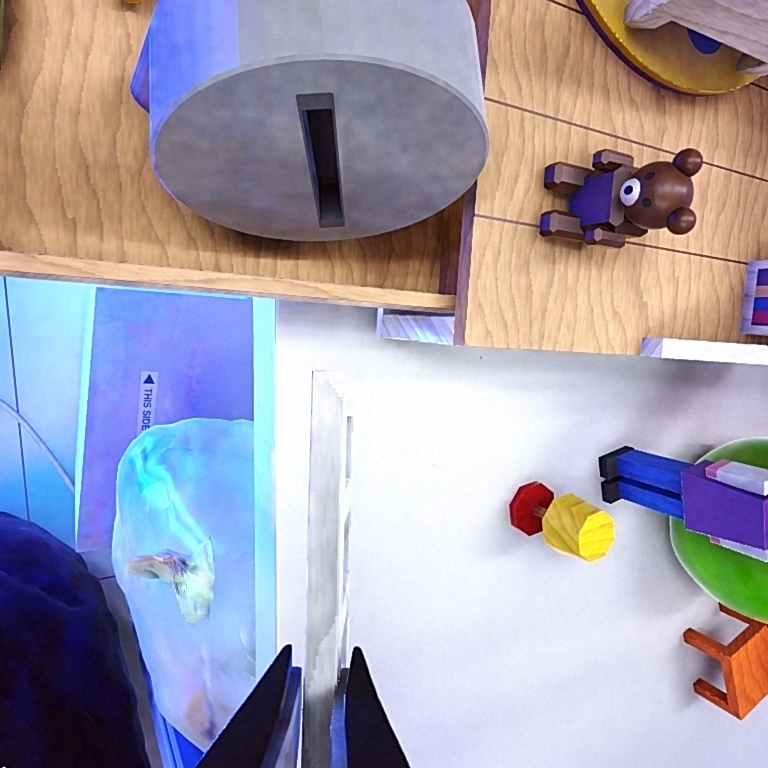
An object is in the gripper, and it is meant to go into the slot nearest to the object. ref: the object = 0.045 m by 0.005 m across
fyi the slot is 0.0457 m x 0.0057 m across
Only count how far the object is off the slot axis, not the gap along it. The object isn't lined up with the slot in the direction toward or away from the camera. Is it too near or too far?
Too near

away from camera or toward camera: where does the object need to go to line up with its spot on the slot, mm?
away from camera, 11.0 mm

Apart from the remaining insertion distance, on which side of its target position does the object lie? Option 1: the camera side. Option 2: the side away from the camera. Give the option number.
1

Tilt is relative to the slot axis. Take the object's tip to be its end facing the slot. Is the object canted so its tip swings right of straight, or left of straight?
Right

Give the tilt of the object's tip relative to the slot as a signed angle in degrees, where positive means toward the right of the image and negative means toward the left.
+5°

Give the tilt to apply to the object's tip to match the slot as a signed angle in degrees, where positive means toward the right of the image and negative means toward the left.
-5°

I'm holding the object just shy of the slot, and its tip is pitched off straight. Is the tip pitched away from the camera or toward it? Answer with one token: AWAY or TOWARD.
TOWARD

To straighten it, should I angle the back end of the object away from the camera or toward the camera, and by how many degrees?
Toward the camera, 6 degrees

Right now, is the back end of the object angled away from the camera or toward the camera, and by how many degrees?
Away from the camera, 6 degrees
